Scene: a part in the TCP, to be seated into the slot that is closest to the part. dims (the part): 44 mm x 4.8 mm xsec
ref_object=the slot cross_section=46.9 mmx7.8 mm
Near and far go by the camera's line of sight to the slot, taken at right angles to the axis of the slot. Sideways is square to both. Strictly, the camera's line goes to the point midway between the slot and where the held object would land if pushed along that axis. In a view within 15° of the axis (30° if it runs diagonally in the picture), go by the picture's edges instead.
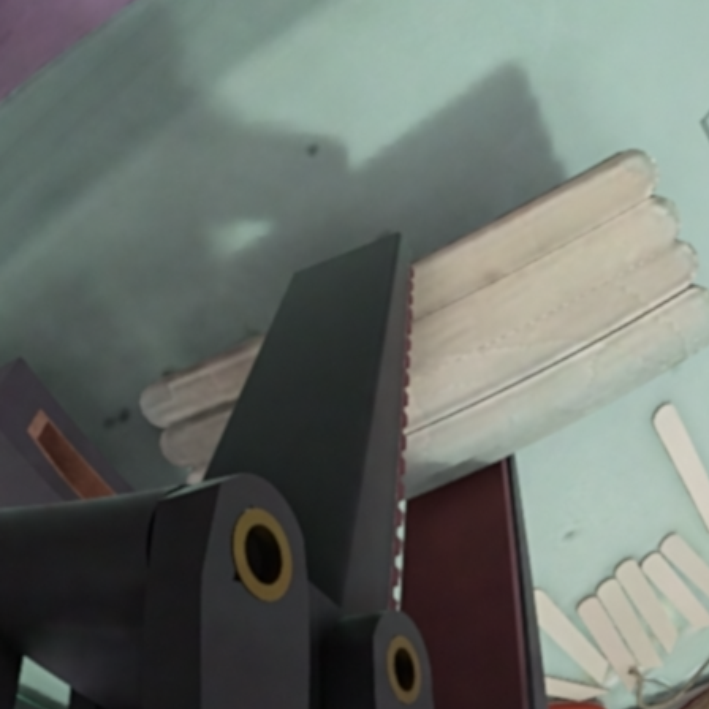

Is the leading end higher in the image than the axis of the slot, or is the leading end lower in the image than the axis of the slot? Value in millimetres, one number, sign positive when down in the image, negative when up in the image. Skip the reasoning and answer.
-2.4

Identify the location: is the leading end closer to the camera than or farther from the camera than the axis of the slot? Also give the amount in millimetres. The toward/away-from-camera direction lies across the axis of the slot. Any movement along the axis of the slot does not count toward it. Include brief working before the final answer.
Leading end at (184, 477), slot at (115, 513)
Gap along the axis ≈ 11.7 mm
Pushed straight in, it lands at (143, 492)
Its miss has a component of 33.8 px farther from the camera
Scale that way ≈ 2.65 px/mm
Offset = 33.8 / 2.65 = 12.8 mm
=> 12.8 mm farther

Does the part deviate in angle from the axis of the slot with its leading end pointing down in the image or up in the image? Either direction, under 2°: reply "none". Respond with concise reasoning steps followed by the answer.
Leading end at (184, 477)
50 mm back along its center line: (393, 394)
If it were straight, that would be at (392, 390)
The difference has a component of 4.5 px down in the image
At about 5.07 px/mm, that's 4.5 / 5.07 = 0.9 mm
Its back end leans asin(0.9 / 50) = 1° that way, so its leading end points up in the image
=> none

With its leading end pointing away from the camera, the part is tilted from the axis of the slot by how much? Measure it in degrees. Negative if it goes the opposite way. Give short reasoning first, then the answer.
If it were straight, the part would be seen about 59° from end-on
It's seen about 58° from end-on
Its back end leans 59 - 58 = 1° closer to the camera, so its leading end points farther from the camera
=> 1

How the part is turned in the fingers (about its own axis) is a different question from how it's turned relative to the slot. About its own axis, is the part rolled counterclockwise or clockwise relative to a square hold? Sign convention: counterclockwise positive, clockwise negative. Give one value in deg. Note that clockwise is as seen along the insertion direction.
-20

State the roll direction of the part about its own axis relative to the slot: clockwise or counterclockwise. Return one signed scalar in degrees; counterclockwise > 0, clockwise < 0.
-17

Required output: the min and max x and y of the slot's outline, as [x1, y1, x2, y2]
[37, 424, 187, 580]

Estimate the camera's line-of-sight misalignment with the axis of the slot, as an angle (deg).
52

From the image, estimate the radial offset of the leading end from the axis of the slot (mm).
13.0
